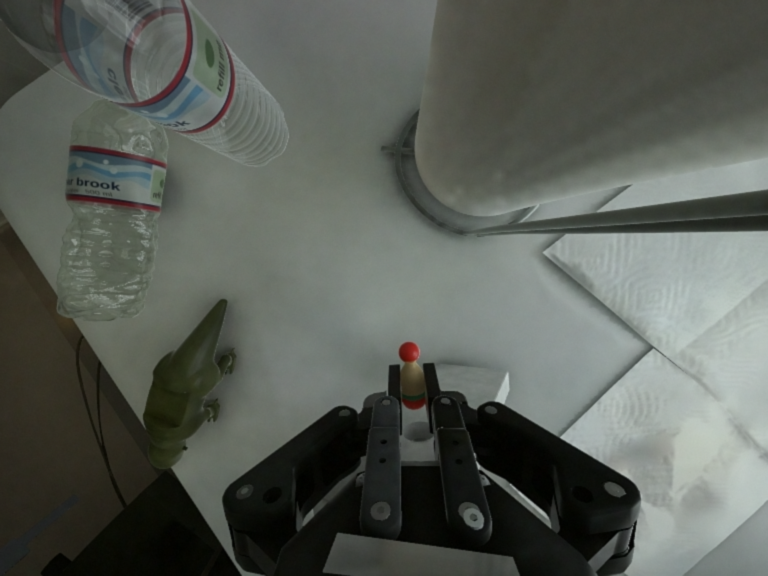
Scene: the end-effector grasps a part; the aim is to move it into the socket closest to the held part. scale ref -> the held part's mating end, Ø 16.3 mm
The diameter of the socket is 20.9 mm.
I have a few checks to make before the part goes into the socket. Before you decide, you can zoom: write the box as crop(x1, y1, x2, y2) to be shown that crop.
crop(330, 340, 500, 510)
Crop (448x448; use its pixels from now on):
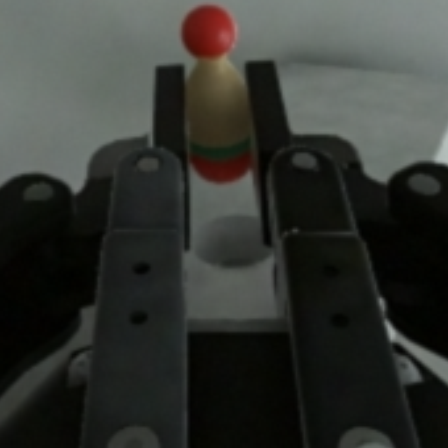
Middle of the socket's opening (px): (234, 240)
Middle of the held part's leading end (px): (222, 168)
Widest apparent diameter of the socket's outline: 88 px
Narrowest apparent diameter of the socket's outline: 53 px
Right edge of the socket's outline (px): (279, 236)
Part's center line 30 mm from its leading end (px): (210, 48)
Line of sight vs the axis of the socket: 56.9°
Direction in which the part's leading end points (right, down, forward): [0.11, 0.95, 0.28]
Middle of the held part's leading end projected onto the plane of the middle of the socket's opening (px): (233, 262)

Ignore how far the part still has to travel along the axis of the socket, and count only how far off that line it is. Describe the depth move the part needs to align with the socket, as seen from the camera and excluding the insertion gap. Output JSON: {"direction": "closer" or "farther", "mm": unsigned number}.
{"direction": "farther", "mm": 8}

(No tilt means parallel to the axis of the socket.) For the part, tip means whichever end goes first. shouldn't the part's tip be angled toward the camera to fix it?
yes

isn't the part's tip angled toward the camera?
no
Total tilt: 7.9°
